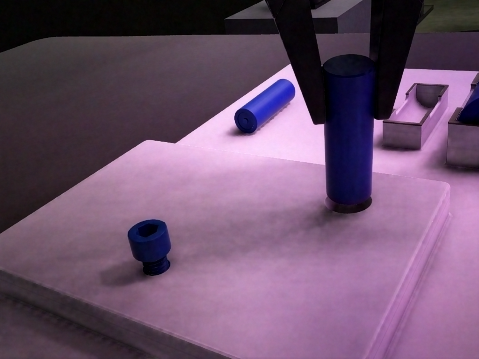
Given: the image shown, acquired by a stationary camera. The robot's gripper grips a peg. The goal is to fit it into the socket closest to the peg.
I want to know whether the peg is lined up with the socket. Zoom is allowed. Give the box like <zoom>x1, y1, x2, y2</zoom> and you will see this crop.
<zoom>190, 10, 470, 290</zoom>
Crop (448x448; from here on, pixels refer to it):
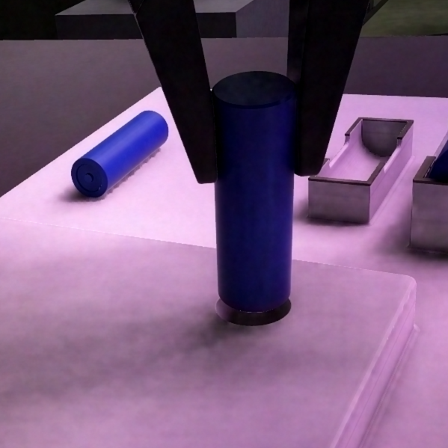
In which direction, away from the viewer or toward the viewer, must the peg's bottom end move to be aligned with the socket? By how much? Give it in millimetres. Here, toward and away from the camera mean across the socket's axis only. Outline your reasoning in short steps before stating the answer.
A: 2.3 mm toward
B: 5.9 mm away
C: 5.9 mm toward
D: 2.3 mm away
Lower end at (254, 291), socket at (252, 305)
Gap along the axis ≈ 5.1 mm
Pushed straight in, it lands at (254, 310)
Its miss has a component of 5.4 px toward the viewer
Scale that way ≈ 2.31 px/mm
Offset = 5.4 / 2.31 = 2.3 mm
Answer: D
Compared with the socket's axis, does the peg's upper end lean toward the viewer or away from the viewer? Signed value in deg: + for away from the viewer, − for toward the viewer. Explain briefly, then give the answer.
Lower end at (254, 291)
30 mm back along its center line: (253, 175)
If it were straight, that would be at (248, 166)
The difference has a component of 7.7 px toward the viewer
At about 1.89 px/mm, that's 7.7 / 1.89 = 4.1 mm
Its upper end leans asin(4.1 / 30) = 8° that way, so its lower end points away from the viewer
Answer: -8
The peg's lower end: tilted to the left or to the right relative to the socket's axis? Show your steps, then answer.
Lower end at (254, 291)
30 mm back along its center line: (253, 175)
If it were straight, that would be at (248, 166)
The difference has a component of 4.3 px to the right
At about 4.98 px/mm, that's 4.3 / 4.98 = 0.9 mm
Its upper end leans asin(0.9 / 30) = 2° that way, so its lower end points to the left
Answer: Left
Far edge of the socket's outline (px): (252, 286)
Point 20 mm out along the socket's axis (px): (249, 227)
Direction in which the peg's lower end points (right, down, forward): [0.13, 0.80, 0.59]
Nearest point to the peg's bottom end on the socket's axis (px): (252, 286)
